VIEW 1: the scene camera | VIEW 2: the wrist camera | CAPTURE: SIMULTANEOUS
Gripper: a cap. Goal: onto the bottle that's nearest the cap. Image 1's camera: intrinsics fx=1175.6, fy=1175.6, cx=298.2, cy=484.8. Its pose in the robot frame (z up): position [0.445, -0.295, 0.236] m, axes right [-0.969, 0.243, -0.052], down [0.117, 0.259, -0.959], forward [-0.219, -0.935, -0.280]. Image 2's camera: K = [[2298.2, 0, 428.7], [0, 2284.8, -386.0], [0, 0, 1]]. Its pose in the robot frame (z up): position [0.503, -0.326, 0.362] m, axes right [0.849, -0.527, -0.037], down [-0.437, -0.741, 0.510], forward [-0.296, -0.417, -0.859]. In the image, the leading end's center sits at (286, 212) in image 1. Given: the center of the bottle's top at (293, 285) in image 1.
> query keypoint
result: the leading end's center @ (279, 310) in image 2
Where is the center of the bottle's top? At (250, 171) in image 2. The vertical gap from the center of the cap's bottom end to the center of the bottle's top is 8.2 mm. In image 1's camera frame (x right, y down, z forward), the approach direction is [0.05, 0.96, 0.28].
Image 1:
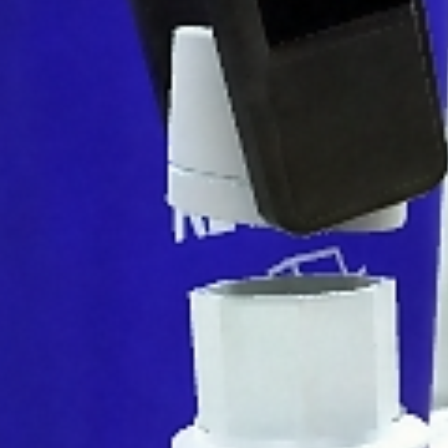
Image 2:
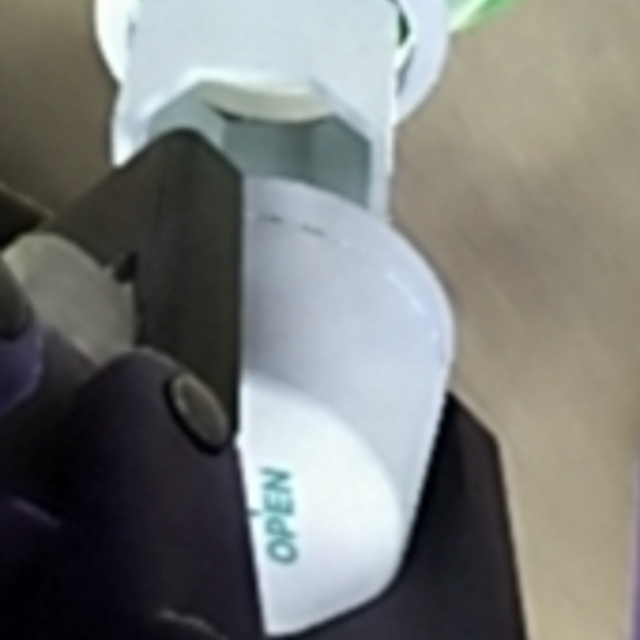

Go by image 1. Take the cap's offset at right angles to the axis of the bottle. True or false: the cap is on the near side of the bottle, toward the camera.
False
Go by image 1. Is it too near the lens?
No
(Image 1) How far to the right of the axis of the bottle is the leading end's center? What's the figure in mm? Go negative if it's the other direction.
0
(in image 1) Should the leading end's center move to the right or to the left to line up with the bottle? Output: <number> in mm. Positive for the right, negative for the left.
0
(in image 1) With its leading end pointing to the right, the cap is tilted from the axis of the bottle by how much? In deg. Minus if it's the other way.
-8
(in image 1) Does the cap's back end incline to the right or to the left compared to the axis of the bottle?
right
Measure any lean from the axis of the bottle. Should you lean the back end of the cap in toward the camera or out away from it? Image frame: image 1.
away
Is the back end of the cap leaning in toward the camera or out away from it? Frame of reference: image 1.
toward
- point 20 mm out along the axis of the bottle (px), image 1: (283, 112)
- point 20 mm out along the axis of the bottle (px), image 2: (223, 356)
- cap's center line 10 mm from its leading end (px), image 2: (248, 401)
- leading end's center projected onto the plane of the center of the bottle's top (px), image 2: (288, 237)
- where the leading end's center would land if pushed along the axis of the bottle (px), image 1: (289, 278)
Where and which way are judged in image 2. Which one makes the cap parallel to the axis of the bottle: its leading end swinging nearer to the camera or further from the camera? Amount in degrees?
nearer, 1 deg
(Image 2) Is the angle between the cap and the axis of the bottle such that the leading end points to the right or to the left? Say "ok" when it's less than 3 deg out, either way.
right
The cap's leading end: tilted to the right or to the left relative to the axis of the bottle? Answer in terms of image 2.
right
